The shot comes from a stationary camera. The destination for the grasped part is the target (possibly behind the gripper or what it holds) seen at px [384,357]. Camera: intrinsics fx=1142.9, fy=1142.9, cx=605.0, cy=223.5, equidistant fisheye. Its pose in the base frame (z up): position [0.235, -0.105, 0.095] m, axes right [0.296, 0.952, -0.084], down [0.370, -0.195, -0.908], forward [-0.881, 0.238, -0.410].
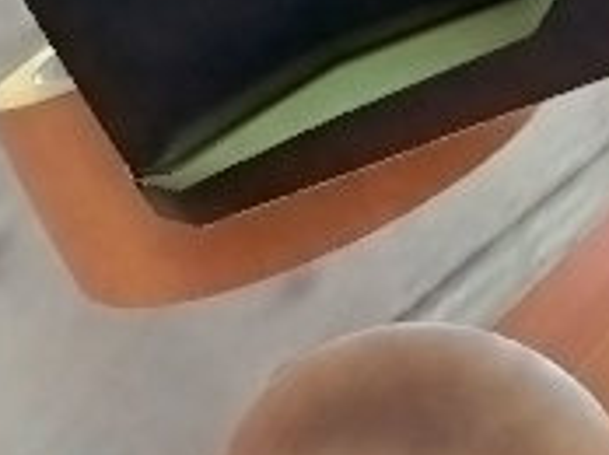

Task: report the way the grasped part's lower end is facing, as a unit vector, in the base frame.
[0.03, 0.23, -0.97]

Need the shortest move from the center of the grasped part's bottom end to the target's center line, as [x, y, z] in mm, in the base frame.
[4.7, 3.0, 0.0]

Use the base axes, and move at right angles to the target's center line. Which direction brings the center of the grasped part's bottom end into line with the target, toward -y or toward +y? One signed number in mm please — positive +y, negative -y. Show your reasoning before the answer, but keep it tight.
Move to the right ≈ 3.0 mm, along [0.01, 1.00, 0.00]
Move further from the camera ≈ -4.6 mm, along [-1.00, 0.01, 0.00]
y: 3.0 × 1.0 + -4.6 × 0.01 = 3.0 mm
Answer: 3.0

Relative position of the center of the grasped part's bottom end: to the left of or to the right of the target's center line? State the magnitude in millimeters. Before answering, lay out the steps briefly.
Lower end at (306, 159), target at (384, 357)
Gap along the axis ≈ 16.1 mm
Pushed straight on, it lands at (343, 338)
Its miss has a component of 36.3 px to the left
Scale that way ≈ 12.06 px/mm
Offset = 36.3 / 12.06 = 3.0 mm
Answer: left, 3.0 mm

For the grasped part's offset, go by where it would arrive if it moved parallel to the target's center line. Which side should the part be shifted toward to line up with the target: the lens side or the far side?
the lens side

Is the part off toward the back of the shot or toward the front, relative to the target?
Toward the back
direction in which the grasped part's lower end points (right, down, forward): [0.31, 0.85, 0.43]
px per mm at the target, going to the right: 12.3
